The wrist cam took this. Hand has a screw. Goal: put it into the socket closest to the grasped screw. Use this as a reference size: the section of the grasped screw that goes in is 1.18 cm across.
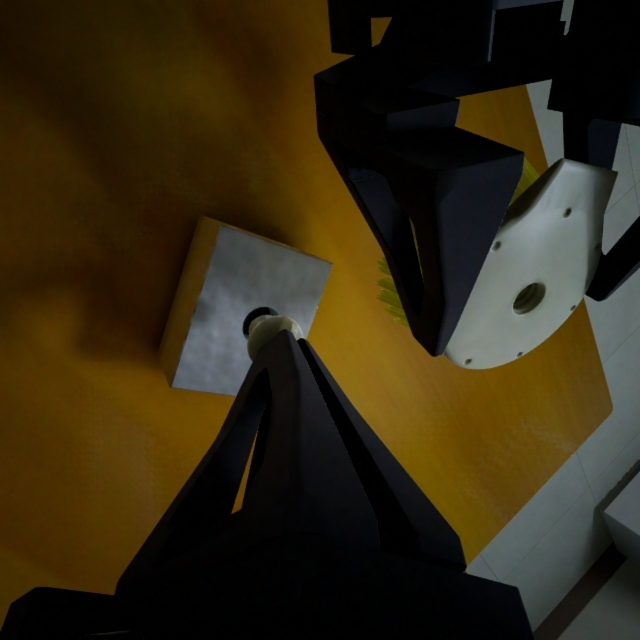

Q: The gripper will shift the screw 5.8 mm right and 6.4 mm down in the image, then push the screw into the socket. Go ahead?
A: No. Tilt the screw's tail end 2 deg up in the image, pivoting on its leading end. Then make that move, and push it straight in.
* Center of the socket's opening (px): [262, 326]
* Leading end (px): [263, 328]
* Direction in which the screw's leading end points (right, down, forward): [-0.41, -0.34, 0.85]
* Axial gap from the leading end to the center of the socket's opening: 18.8 mm
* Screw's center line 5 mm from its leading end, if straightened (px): [267, 332]
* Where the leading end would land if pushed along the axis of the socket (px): [248, 313]
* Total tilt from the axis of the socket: 3 deg
